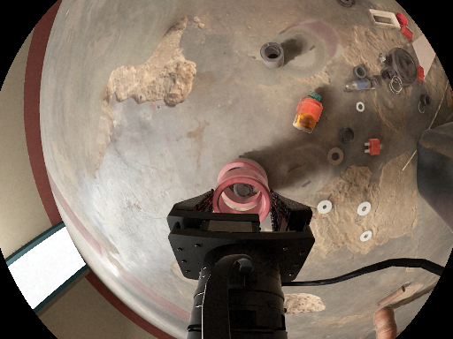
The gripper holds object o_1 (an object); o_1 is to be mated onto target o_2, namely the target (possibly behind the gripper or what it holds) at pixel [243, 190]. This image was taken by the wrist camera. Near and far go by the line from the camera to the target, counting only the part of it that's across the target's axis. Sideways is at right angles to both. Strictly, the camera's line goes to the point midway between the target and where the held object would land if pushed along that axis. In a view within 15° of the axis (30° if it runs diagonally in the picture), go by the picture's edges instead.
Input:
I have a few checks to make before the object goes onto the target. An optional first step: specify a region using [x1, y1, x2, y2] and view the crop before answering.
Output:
[190, 140, 290, 240]
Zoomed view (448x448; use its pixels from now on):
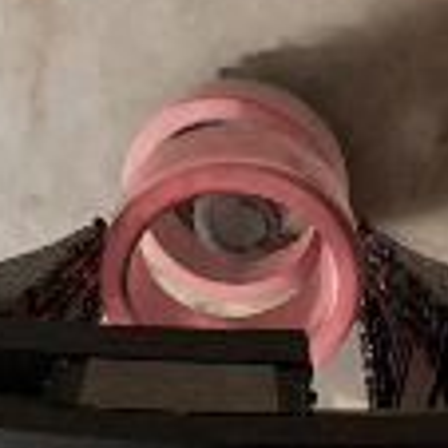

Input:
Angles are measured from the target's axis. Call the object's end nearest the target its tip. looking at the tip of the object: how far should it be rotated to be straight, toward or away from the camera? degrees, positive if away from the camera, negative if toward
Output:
-6°

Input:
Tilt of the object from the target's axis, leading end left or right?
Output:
left

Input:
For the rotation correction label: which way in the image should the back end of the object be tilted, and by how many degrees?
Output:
Left, 13°

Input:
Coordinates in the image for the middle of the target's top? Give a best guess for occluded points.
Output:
x=237, y=224

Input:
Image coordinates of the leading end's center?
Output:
x=232, y=237

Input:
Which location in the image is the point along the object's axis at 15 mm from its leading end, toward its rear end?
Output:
x=232, y=262

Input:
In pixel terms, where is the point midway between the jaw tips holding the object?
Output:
x=232, y=245

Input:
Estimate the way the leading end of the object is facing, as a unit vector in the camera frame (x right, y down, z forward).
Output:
[0.09, -0.32, 0.94]

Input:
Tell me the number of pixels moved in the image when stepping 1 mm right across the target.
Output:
3.3

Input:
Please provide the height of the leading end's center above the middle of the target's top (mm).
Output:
8.5 mm

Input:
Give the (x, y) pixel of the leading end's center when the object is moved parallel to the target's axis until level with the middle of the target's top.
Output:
x=239, y=225
